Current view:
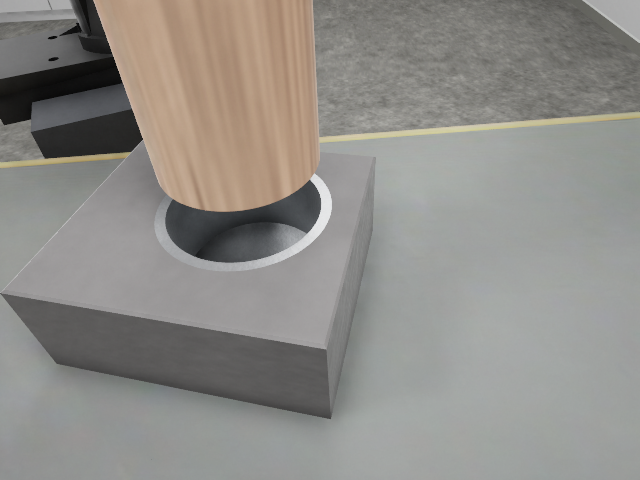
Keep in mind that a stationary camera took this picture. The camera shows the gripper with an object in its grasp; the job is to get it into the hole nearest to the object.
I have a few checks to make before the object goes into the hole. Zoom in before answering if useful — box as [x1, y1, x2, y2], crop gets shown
[50, 0, 430, 380]
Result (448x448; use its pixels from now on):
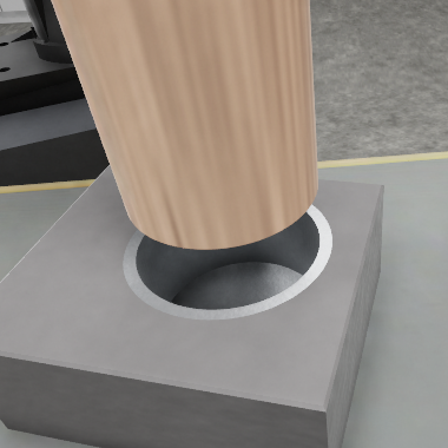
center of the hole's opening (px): [228, 243]
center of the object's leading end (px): [223, 187]
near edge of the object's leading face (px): [235, 248]
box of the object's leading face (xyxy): [126, 139, 318, 250]
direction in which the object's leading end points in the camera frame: [0.04, 0.71, 0.70]
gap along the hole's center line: 17.9 mm
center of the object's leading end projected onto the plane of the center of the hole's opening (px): [235, 248]
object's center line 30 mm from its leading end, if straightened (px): [197, 56]

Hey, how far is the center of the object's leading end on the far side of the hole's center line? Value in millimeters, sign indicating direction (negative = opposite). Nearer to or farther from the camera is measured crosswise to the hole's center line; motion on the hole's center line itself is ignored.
-2.2

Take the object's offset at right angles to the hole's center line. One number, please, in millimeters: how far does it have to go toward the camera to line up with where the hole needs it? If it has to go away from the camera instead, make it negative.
-2.2 mm
